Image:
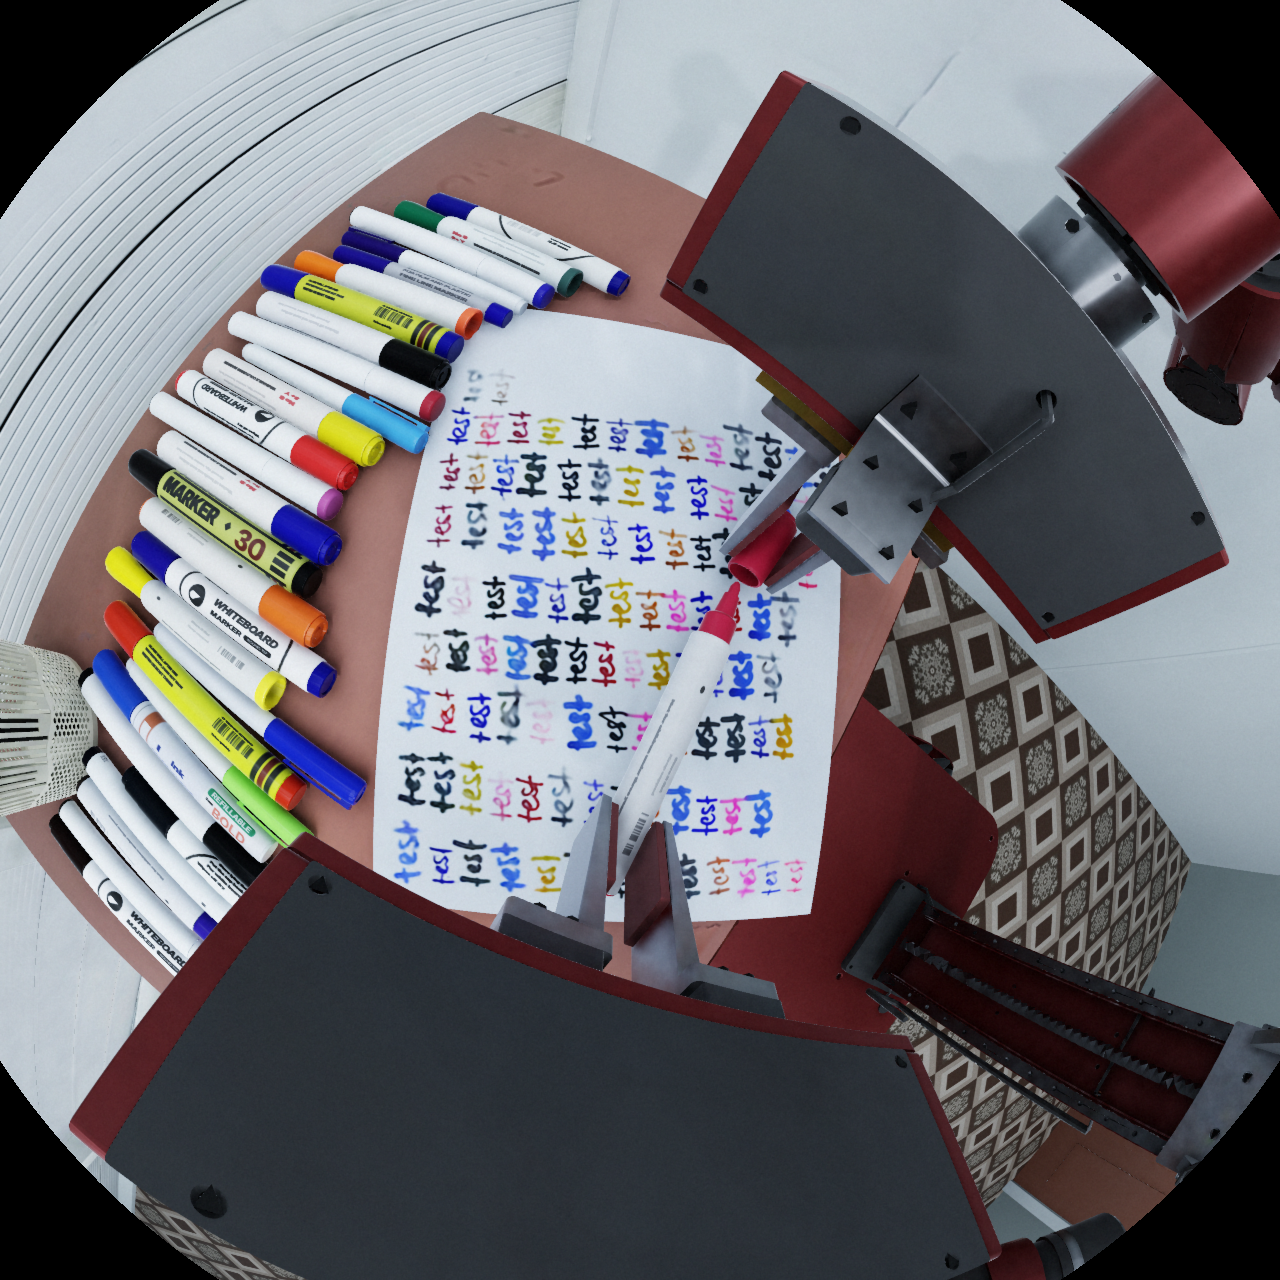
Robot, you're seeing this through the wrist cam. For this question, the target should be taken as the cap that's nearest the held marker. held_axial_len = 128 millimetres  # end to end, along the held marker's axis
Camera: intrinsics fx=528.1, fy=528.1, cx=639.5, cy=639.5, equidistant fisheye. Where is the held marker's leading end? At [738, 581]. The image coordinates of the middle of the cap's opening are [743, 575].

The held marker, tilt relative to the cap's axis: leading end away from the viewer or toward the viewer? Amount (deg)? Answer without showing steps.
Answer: away, 1°
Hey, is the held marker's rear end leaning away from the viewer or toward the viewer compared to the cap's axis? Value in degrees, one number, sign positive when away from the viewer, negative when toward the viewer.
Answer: -1
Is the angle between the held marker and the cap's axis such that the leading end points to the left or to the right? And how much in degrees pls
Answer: left, 11°
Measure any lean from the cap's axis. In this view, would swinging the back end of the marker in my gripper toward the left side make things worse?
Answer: No
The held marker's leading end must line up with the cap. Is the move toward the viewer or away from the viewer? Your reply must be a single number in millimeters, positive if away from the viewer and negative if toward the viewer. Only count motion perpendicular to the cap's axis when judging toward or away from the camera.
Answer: 4.8
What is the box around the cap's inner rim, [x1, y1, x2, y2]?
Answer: [729, 563, 758, 586]
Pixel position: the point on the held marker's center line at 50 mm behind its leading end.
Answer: [686, 696]
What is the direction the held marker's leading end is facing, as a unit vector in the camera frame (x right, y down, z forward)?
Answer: [0.43, -0.88, 0.22]
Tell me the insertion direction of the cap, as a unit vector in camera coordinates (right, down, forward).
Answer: [0.59, -0.79, 0.19]
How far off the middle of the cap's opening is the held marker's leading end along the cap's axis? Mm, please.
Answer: 5.7 mm
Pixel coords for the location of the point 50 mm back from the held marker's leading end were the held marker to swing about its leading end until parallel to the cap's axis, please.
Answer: [665, 683]
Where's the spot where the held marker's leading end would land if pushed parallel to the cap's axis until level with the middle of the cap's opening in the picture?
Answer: [745, 570]
